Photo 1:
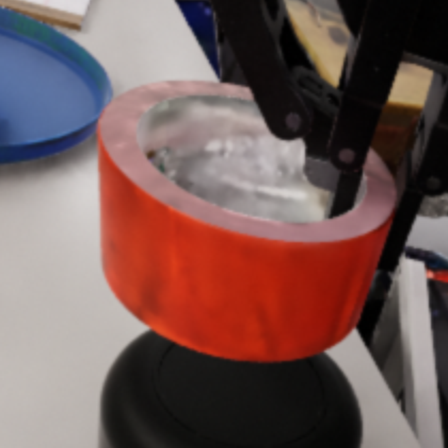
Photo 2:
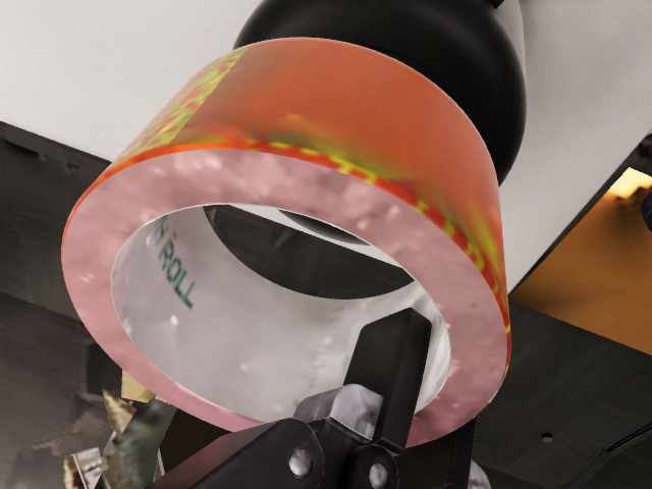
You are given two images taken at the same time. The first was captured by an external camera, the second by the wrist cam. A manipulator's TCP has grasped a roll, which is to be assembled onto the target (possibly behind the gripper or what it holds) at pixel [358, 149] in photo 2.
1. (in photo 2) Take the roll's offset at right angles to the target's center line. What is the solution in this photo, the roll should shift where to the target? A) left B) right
B

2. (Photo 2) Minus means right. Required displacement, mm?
-5.6 mm

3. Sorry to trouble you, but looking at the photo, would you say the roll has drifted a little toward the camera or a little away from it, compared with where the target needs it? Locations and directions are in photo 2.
toward

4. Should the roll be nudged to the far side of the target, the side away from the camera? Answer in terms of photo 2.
Yes

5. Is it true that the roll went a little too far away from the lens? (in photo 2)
No
